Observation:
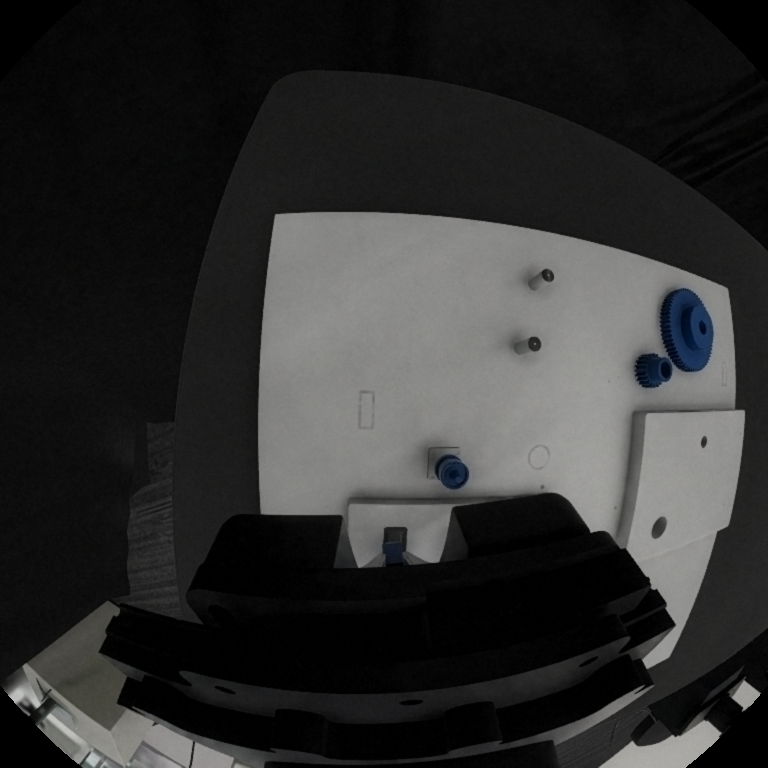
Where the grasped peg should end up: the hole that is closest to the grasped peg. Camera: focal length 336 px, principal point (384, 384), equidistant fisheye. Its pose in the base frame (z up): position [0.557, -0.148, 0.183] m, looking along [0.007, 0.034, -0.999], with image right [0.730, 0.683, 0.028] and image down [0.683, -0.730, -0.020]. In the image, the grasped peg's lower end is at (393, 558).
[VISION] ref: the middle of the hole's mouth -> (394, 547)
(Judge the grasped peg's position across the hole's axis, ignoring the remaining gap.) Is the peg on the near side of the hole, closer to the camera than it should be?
No
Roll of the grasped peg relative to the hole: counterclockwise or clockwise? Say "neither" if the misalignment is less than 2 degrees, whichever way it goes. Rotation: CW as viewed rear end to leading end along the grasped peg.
counterclockwise
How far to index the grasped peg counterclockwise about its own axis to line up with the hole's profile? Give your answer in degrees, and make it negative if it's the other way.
-8
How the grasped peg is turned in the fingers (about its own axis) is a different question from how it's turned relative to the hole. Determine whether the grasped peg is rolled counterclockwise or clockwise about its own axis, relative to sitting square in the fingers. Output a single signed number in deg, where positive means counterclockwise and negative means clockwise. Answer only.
3
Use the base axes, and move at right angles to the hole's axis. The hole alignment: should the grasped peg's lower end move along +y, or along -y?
+y
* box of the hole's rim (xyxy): [387, 531, 402, 562]
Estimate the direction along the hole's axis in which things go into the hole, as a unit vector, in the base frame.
[0.00, 0.00, -1.00]
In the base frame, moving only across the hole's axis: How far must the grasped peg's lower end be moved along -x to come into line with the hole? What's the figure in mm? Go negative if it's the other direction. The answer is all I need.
2.5
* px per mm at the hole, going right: 1.9
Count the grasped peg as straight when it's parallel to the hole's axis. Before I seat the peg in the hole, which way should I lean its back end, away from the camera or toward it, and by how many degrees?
Away from the camera, by 13 degrees.
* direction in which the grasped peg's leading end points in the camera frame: [0.00, 0.25, 0.97]
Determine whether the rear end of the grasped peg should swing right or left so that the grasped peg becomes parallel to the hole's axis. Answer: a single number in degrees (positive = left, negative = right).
0
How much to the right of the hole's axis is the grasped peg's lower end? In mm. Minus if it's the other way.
-1.3
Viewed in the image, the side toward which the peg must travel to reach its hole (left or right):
Right
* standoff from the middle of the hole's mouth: 4.0 mm
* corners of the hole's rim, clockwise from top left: (388, 531), (402, 531), (401, 562), (387, 562)
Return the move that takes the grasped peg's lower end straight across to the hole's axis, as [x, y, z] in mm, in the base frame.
[-2.5, 3.9, 0.0]
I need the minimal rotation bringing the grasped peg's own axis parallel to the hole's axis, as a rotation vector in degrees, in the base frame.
[8, 10, 0]
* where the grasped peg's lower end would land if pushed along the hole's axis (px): (393, 554)
